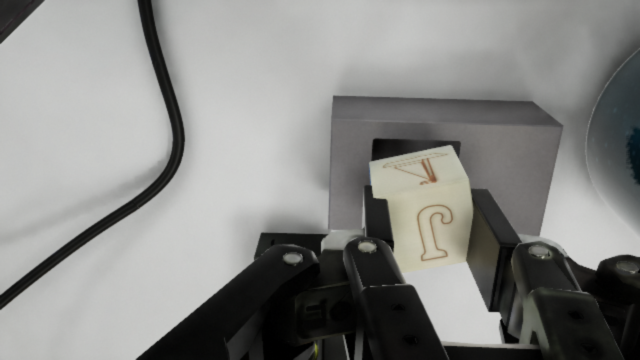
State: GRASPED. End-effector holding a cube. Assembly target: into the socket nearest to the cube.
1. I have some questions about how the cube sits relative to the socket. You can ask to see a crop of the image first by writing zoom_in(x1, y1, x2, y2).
zoom_in(350, 110, 510, 270)
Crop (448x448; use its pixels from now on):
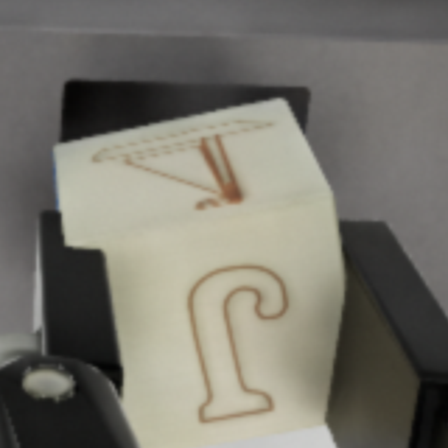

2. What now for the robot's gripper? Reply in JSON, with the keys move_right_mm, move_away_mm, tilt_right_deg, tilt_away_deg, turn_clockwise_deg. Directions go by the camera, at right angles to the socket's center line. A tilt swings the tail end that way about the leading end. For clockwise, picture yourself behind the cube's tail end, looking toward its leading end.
{"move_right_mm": -0.1, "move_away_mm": -0.3, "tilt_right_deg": 1, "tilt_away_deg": -1, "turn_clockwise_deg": 15}

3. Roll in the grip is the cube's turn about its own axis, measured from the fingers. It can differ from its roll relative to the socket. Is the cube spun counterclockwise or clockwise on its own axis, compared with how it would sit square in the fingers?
counterclockwise

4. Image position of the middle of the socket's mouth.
(176, 194)

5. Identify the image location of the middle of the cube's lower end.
(185, 221)

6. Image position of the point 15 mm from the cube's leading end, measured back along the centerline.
(200, 275)

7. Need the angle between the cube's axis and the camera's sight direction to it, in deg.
27°

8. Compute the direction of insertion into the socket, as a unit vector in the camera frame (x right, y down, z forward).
[0.04, -0.40, 0.91]

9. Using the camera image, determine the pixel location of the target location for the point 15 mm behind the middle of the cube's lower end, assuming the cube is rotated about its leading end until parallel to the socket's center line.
(201, 273)

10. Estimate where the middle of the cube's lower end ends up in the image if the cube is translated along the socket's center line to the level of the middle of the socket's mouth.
(177, 196)

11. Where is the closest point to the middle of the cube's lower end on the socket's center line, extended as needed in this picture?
(183, 220)
